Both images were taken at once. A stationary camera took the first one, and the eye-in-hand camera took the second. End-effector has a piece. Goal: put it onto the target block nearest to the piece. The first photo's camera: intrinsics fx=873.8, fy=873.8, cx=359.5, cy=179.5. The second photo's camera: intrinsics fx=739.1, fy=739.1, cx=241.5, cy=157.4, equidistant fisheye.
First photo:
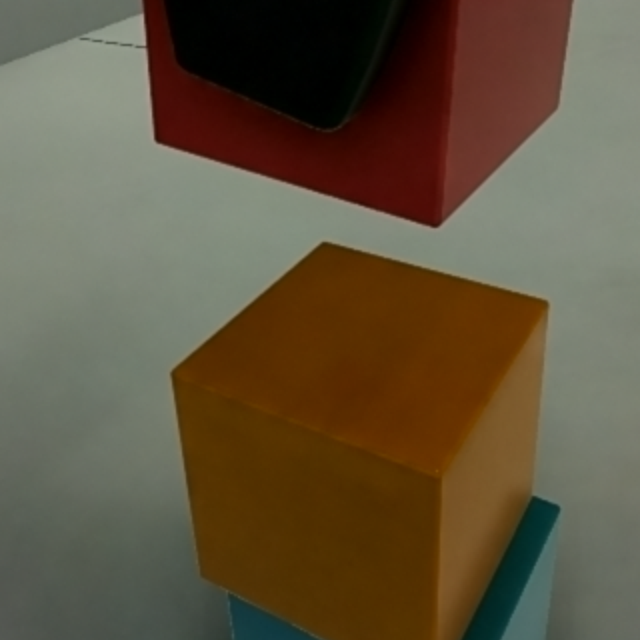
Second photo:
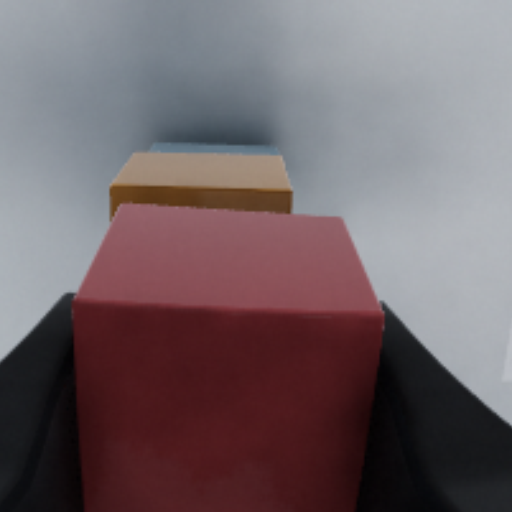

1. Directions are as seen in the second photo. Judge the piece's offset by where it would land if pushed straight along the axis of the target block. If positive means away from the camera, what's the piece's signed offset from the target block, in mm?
-3.8 mm
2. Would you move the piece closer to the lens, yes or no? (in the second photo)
No
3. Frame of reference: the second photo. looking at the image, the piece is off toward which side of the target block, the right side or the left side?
the right side
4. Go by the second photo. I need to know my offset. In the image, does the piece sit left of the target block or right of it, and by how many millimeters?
Right of it, 6.3 mm
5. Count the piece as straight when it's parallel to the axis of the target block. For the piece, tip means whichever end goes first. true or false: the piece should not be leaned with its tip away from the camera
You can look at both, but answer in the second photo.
false
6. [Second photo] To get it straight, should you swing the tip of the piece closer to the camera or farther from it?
farther
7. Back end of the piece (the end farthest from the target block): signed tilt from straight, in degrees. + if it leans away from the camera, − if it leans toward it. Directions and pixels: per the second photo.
3°
